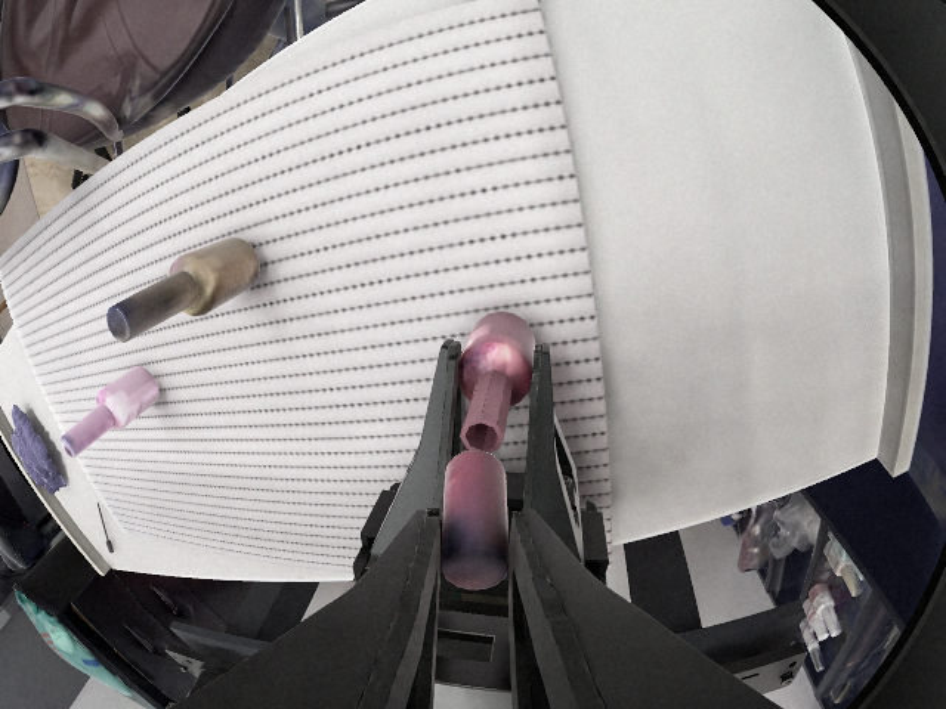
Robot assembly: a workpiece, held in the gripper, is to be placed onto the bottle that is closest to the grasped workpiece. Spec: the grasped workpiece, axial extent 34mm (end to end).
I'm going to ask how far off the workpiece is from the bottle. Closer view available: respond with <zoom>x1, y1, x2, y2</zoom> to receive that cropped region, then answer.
<zoom>370, 400, 580, 610</zoom>
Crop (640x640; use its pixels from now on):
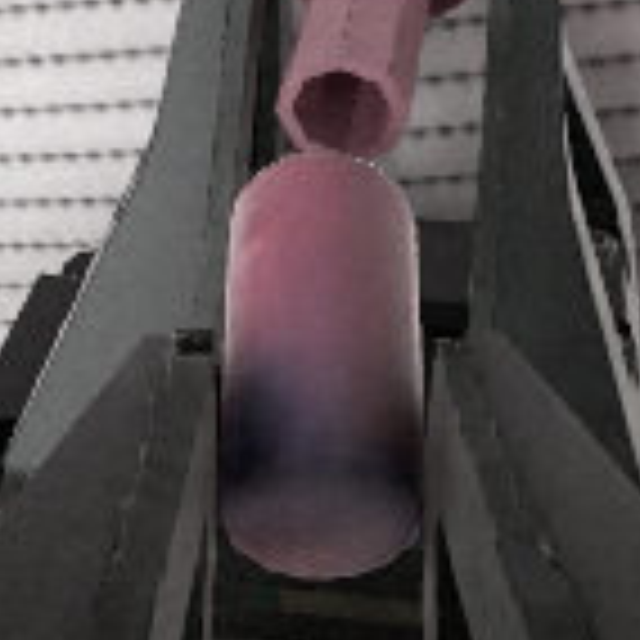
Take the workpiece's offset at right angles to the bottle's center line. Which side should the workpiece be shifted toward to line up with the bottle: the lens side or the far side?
the lens side
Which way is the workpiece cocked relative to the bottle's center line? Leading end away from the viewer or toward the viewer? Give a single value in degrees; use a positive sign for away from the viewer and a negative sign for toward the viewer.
3
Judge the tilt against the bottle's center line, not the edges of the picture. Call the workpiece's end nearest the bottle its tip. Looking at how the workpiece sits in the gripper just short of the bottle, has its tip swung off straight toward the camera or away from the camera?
Its tip has swung 3° away from the camera.
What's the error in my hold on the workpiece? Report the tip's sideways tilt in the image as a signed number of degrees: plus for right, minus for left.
-8°
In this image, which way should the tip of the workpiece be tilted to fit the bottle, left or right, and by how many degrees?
Right, 8 degrees
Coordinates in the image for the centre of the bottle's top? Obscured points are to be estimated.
(342, 112)
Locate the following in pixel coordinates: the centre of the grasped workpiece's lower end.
(322, 223)
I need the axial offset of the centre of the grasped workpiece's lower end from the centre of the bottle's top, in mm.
10.2 mm
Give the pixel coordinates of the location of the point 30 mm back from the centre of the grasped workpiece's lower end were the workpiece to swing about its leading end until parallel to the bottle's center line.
(262, 488)
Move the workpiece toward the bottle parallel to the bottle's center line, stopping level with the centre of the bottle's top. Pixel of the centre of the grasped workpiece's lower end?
(337, 153)
